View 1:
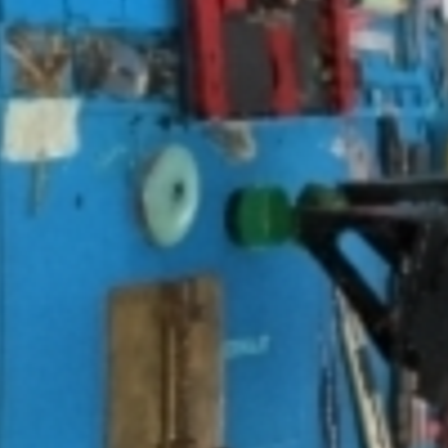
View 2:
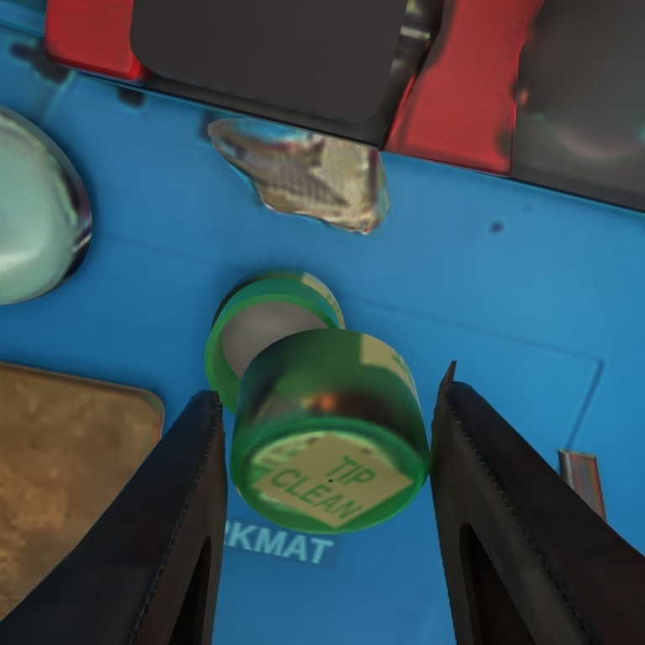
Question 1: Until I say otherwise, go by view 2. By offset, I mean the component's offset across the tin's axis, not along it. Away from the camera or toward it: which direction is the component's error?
Away from the camera.

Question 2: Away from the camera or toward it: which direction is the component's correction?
Toward the camera.

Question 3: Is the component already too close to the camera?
No

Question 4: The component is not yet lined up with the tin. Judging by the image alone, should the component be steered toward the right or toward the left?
Toward the left

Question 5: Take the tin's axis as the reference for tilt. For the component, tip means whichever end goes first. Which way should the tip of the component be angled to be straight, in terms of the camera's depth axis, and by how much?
Away from the camera, 20°
